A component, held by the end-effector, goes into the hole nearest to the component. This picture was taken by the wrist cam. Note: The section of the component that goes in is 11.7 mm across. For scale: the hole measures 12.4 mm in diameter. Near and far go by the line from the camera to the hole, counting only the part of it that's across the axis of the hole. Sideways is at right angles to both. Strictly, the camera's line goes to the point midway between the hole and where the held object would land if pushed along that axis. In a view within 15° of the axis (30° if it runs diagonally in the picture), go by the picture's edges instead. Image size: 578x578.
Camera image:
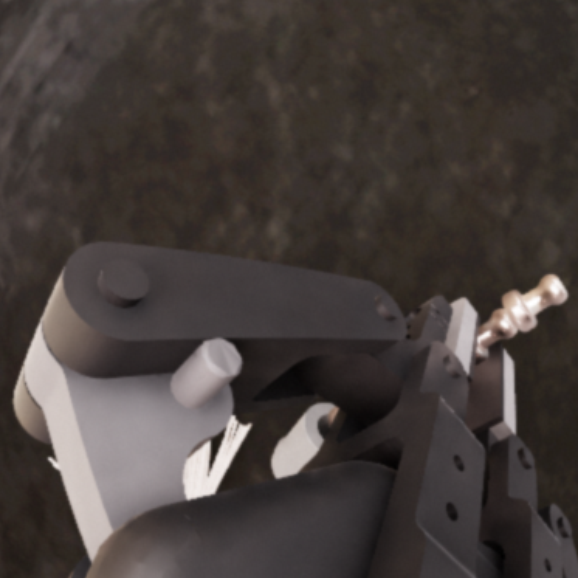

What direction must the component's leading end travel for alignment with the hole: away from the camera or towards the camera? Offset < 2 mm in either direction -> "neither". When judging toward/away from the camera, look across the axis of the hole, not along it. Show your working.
Leading end at [338, 426], hole at [334, 430]
Gap along the axis ≈ 2.4 mm
Pushed straight in, it lands at [334, 429]
Its miss has a component of 0.6 px away from the camera
Scale that way ≈ 2.18 px/mm
Offset = 0.6 / 2.18 = 0.3 mm
Answer: neither

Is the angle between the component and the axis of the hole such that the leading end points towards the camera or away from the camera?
towards

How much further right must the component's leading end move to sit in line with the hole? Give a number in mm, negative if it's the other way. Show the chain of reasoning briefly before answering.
Leading end at [338, 426], hole at [334, 430]
Gap along the axis ≈ 2.4 mm
Pushed straight in, it lands at [334, 429]
Its miss has a component of 0.4 px right
Scale that way ≈ 3.05 px/mm
Offset = 0.4 / 3.05 = 0.1 mm
Answer: -0.1
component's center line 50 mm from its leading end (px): [465, 344]
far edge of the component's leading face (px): [344, 418]
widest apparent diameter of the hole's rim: 38 px
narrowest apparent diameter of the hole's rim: 27 px
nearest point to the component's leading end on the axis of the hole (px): [337, 426]
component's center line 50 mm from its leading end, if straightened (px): [432, 326]
